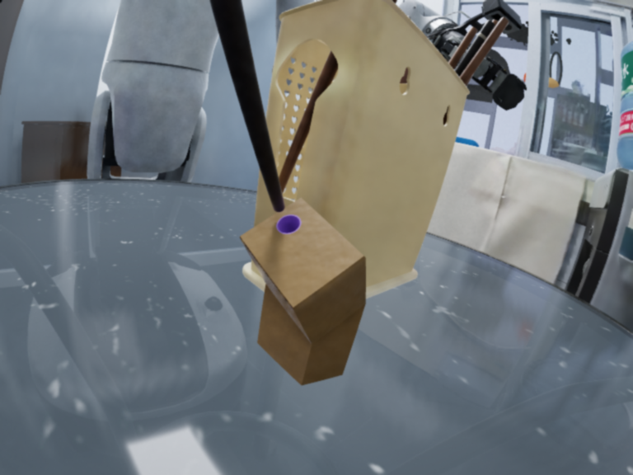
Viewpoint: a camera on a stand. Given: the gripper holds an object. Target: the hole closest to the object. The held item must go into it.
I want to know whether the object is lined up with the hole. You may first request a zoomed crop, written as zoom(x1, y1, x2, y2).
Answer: zoom(210, 130, 340, 260)
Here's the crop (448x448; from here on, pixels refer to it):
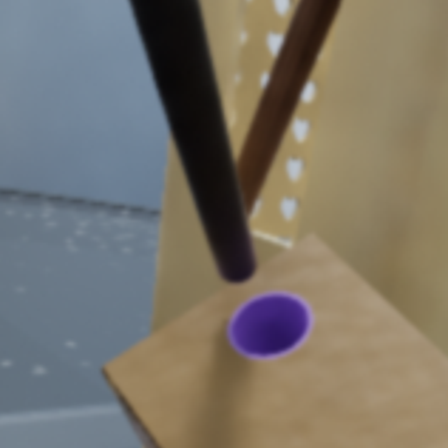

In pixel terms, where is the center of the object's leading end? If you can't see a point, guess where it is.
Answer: [238, 271]

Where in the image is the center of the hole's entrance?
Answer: [270, 324]

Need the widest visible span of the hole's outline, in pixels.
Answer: 78 px

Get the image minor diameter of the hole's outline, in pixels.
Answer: 58 px

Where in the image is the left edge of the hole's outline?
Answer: [233, 337]

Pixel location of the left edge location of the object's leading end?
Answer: [218, 277]

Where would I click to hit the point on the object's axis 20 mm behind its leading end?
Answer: [193, 107]

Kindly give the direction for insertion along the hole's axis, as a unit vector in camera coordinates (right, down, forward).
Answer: [0.14, 0.60, 0.79]

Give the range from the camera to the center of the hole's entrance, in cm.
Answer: 8.8 cm

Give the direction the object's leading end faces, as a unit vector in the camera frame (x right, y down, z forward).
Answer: [0.06, 0.51, 0.86]

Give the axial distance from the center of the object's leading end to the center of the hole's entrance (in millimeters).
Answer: 2.7 mm

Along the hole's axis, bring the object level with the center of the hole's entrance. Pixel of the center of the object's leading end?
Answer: [245, 291]

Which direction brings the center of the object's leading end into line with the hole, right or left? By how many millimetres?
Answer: Right, 1.1 mm

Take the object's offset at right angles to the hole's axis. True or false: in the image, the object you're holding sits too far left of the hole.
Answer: True

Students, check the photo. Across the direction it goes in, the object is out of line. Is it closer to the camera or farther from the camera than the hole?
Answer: Farther

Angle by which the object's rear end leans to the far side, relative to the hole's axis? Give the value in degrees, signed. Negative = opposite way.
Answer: -8

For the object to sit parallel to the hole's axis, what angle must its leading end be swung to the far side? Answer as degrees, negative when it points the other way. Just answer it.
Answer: -8
